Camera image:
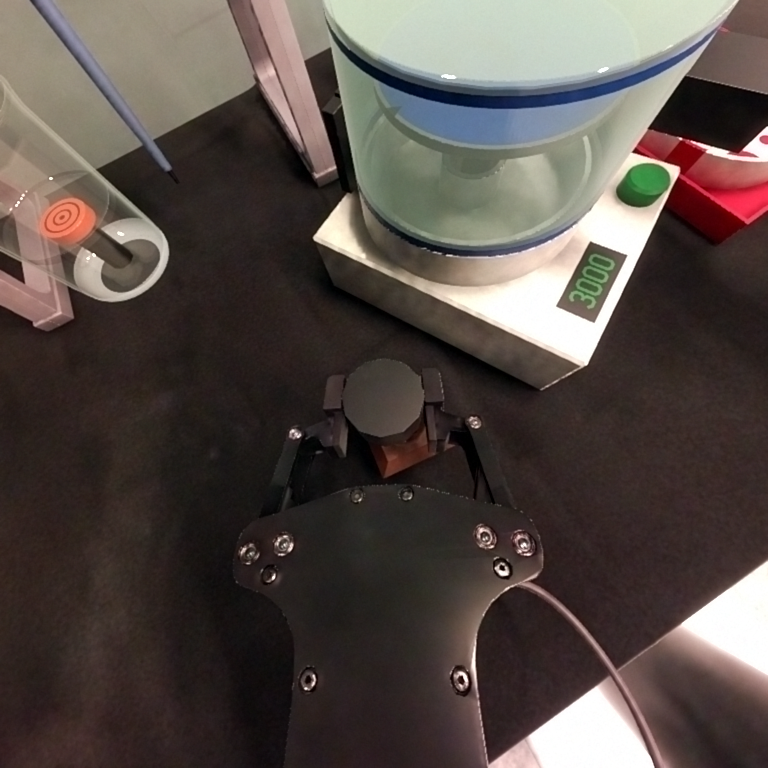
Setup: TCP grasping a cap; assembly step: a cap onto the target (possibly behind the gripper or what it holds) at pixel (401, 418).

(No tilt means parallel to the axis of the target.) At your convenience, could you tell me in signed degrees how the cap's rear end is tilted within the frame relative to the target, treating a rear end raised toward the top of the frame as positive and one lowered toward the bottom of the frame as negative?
+6°
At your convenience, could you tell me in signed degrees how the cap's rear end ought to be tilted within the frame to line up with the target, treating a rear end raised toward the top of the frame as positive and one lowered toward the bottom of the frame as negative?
-6°
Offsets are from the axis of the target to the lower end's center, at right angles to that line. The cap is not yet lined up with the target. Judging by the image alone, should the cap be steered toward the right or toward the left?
Toward the right
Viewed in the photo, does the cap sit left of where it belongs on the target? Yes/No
Yes
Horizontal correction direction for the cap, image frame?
right
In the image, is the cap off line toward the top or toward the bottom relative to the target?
Toward the top
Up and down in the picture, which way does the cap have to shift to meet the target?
Down
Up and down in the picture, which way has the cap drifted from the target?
Up
